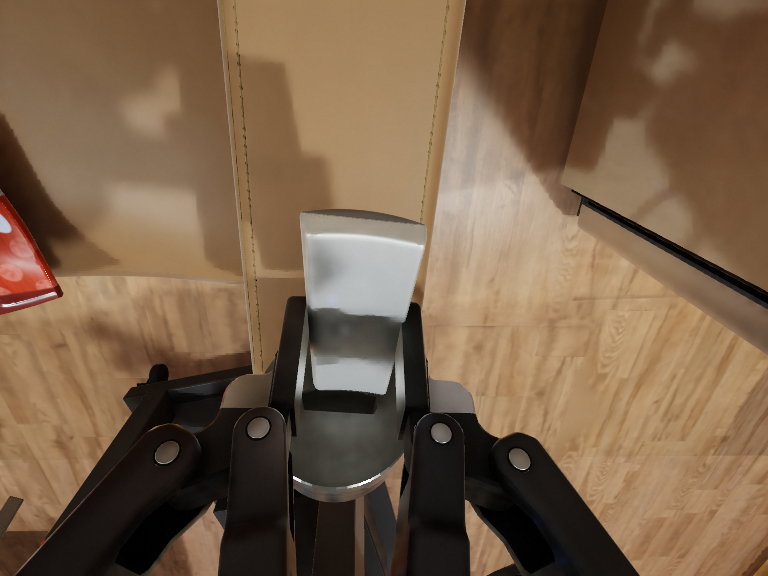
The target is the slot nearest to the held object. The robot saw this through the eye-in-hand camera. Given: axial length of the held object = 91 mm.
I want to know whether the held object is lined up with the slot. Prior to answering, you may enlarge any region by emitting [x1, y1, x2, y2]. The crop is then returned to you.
[210, 180, 470, 440]
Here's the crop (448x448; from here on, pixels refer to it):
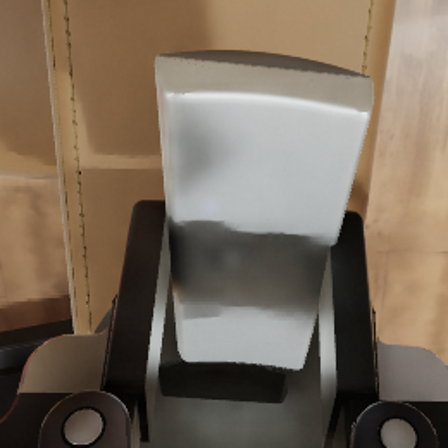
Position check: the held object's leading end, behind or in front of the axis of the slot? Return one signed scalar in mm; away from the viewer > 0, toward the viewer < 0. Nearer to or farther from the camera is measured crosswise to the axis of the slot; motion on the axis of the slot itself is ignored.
3.4
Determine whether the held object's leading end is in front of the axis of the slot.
no
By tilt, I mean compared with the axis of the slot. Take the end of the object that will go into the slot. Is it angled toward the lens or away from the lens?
Toward the lens
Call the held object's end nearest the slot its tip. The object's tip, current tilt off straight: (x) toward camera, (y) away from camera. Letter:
x
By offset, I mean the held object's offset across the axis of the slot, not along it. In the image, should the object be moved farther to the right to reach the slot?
No
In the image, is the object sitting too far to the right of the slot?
Yes
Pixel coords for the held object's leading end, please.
(242, 351)
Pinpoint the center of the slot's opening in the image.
(221, 377)
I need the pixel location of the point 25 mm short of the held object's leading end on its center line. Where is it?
(246, 302)
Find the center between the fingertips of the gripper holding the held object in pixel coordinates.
(251, 236)
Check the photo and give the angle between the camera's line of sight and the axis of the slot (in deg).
19
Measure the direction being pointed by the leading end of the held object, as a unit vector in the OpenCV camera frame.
[-0.10, 0.62, 0.78]
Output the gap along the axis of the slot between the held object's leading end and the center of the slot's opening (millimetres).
9.1
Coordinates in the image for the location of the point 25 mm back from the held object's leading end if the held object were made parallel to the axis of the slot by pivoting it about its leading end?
(245, 309)
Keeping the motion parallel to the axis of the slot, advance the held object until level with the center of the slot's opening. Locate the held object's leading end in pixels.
(241, 364)
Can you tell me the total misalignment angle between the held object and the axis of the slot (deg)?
4
